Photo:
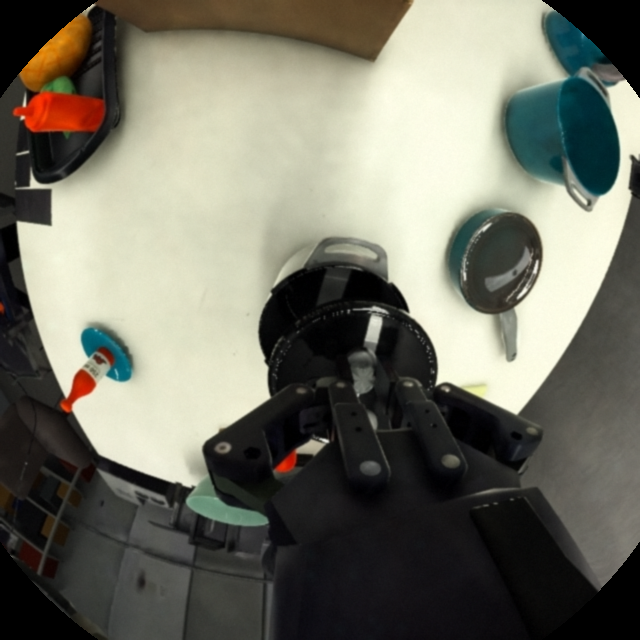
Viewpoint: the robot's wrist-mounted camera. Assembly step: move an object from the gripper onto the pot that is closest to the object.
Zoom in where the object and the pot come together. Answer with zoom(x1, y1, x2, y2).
zoom(250, 210, 520, 480)
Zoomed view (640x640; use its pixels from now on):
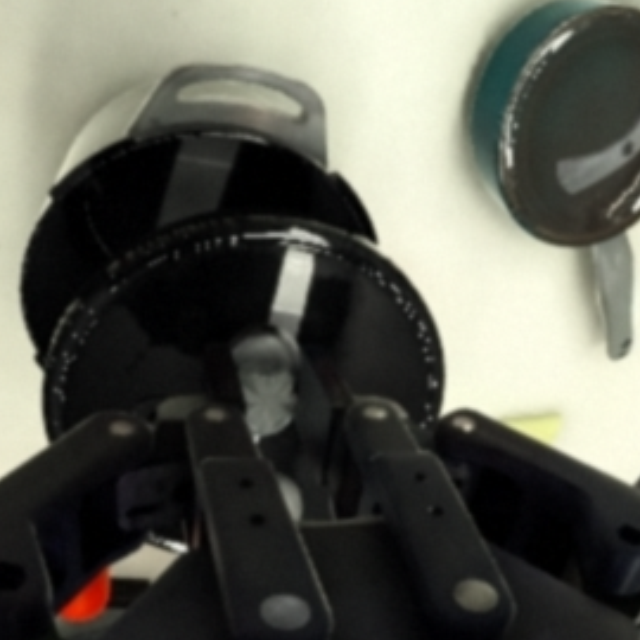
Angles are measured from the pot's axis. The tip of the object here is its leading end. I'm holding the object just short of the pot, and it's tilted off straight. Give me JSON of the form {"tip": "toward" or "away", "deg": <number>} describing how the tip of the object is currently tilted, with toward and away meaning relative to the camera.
{"tip": "away", "deg": 10}
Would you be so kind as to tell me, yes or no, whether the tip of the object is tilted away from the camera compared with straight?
Yes
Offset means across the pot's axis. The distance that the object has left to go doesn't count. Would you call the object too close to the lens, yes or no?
No
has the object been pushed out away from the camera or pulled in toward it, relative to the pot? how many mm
pushed out away from the camera, 24 mm
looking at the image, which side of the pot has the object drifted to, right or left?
right
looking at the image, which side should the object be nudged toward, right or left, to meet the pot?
left
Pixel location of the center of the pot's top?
(199, 304)
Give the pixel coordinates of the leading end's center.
(245, 399)
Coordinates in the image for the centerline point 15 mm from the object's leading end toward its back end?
(250, 427)
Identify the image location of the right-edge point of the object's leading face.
(434, 365)
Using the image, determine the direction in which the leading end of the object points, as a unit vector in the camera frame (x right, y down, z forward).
[0.01, -0.35, 0.94]
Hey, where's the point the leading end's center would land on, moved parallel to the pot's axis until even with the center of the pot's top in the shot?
(238, 357)
